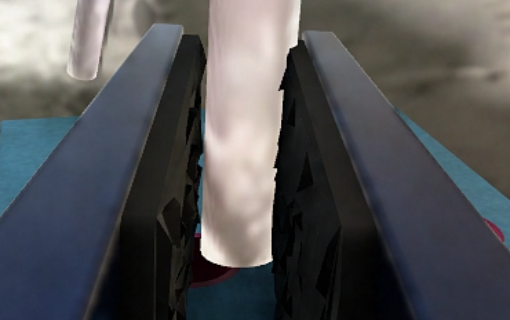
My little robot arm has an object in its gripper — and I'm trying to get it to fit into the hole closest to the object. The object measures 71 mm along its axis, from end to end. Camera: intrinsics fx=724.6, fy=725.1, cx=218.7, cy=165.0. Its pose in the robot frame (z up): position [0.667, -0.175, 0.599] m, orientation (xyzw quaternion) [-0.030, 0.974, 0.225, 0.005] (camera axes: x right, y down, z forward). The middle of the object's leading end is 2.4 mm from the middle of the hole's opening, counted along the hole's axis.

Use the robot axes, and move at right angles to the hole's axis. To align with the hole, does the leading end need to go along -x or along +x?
+x
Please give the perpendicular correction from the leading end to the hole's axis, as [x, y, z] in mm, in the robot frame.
[6.4, 0.1, -0.9]
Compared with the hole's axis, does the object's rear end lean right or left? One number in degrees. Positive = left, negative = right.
0
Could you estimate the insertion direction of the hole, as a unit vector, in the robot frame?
[-0.02, 1.00, 0.00]
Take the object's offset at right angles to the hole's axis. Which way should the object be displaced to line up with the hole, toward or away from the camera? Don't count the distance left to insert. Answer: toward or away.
away
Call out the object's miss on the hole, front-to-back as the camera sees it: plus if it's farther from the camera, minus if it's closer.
-0.9 mm
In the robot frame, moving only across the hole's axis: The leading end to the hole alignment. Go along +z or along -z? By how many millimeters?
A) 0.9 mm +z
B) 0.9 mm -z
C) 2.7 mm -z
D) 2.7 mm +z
B
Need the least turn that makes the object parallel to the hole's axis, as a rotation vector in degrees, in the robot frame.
[-4, 0, 0]
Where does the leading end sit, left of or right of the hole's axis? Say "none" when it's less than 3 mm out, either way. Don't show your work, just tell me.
Right
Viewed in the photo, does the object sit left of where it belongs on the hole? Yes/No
No
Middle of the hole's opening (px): (191, 259)
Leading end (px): (240, 249)
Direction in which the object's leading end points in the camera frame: [-0.04, 0.93, 0.37]
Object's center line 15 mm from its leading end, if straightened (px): (246, 143)
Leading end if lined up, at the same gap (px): (191, 244)
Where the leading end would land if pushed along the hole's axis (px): (239, 265)
